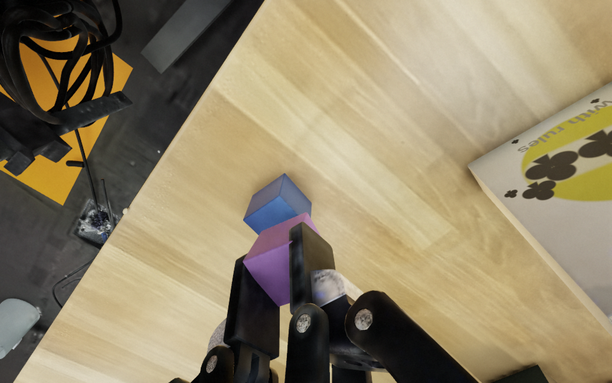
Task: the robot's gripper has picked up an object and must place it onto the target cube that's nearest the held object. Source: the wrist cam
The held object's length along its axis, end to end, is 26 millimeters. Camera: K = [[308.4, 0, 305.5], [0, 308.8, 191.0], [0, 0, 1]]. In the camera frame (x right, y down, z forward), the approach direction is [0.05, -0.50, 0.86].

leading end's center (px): x=296, y=243
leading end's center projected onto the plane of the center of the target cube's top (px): x=298, y=223
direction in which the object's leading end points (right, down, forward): [0.17, -0.37, 0.91]
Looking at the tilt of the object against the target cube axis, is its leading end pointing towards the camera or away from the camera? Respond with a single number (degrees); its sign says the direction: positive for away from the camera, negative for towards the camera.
7
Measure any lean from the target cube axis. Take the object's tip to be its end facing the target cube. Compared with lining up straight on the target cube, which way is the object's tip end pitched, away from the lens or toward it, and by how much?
Away from the lens, 7°
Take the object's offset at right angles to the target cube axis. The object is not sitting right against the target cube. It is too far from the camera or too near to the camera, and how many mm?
Too near to the camera, by 3 mm.
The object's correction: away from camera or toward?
Away from the camera.
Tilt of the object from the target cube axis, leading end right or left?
right
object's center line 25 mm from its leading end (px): x=284, y=275
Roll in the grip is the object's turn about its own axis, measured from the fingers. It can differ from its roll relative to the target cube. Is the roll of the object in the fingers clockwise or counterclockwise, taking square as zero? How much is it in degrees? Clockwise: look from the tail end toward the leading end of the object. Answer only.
clockwise, 8 degrees
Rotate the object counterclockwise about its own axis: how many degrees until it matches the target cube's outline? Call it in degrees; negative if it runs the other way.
8
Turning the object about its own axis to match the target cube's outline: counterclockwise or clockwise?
counterclockwise
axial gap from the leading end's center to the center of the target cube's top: 16 mm
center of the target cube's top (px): x=276, y=224
